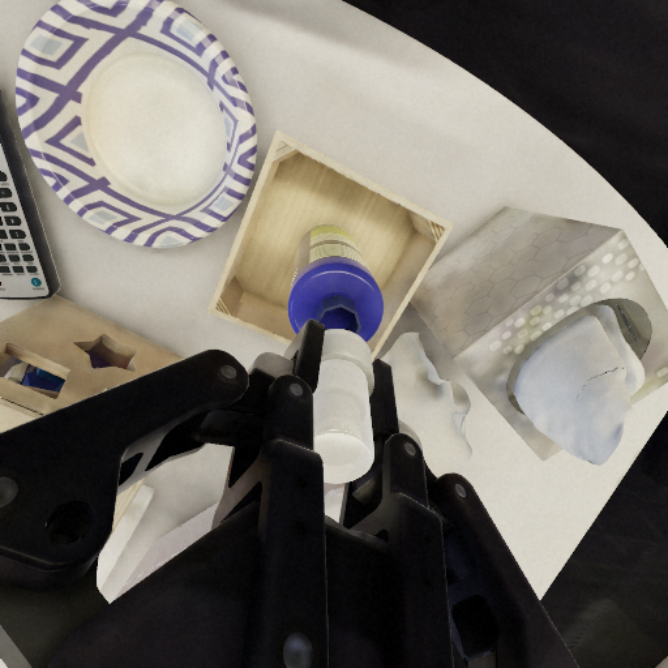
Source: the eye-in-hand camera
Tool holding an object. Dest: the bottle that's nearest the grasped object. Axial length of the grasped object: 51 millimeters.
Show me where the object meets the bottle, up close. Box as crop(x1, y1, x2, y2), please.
crop(220, 250, 490, 520)
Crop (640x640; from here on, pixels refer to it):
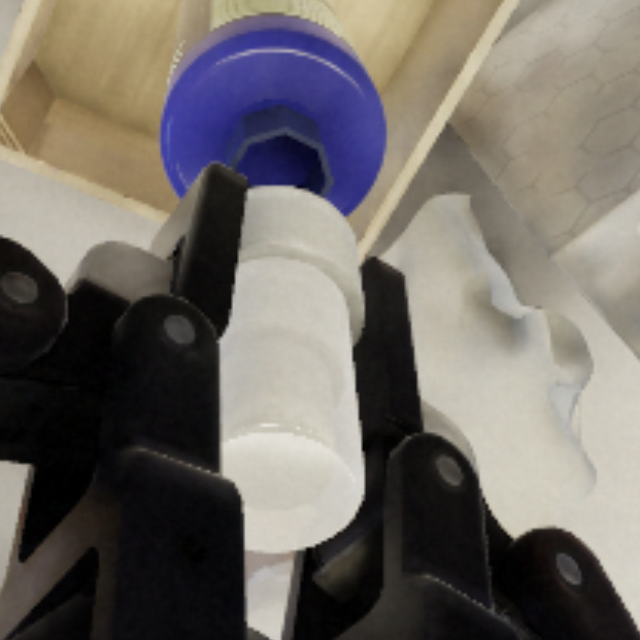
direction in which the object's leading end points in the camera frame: [0.01, -0.48, 0.88]
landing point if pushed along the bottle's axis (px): [264, 178]
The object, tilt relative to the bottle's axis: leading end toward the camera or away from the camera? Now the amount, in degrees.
toward, 4°
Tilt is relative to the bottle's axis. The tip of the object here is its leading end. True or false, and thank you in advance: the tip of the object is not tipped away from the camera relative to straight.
True
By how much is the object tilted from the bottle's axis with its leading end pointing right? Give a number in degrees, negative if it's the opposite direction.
4
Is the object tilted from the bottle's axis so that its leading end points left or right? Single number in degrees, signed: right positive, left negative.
4
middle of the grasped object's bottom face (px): [274, 258]
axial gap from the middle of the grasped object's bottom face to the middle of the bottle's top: 33.9 mm
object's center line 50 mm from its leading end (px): [272, 486]
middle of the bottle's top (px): [280, 178]
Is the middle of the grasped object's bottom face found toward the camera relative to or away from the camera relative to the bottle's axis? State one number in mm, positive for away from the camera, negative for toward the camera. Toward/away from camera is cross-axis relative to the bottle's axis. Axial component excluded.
-0.5
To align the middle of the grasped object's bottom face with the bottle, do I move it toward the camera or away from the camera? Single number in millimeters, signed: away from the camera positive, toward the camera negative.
0.5
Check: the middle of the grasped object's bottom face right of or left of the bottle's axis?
left
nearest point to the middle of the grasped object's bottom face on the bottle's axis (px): [293, 258]
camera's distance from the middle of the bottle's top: 18.1 cm
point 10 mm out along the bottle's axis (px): [283, 199]
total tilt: 6°
